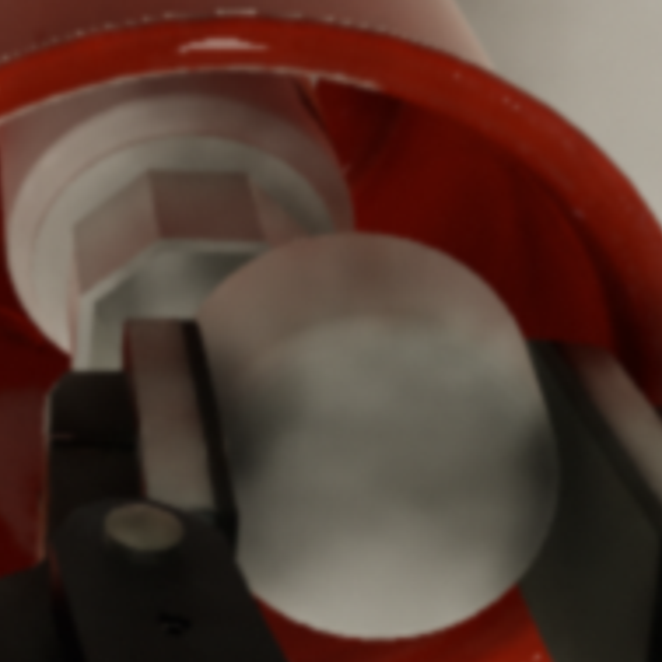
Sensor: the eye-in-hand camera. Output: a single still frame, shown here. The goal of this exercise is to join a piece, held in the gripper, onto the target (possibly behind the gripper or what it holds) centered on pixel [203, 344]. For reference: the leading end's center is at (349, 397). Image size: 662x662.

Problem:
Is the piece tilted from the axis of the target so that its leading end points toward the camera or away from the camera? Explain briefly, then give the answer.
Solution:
If it were straight, the piece would be seen about 41° from end-on
It's seen about 30° from end-on
Its rear end leans 41 - 30 = 11° toward the camera, so its leading end points away from the camera
=> Away

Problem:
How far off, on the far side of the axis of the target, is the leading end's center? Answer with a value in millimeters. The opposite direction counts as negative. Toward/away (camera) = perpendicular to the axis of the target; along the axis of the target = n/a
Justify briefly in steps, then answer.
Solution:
Leading end at (349, 397), target at (203, 344)
Gap along the axis ≈ 14.4 mm
Pushed straight on, it lands at (319, 299)
Its miss has a component of 19.0 px toward the camera
Scale that way ≈ 8.24 px/mm
Offset = 19.0 / 8.24 = 2.3 mm
=> -2.3

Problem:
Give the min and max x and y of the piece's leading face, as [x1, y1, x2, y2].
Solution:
[170, 233, 531, 553]

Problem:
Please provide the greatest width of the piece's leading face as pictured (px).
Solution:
363 px

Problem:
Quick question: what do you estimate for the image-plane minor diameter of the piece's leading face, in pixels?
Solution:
319 px

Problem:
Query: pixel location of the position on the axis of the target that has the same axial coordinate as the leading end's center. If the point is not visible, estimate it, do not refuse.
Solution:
(223, 443)
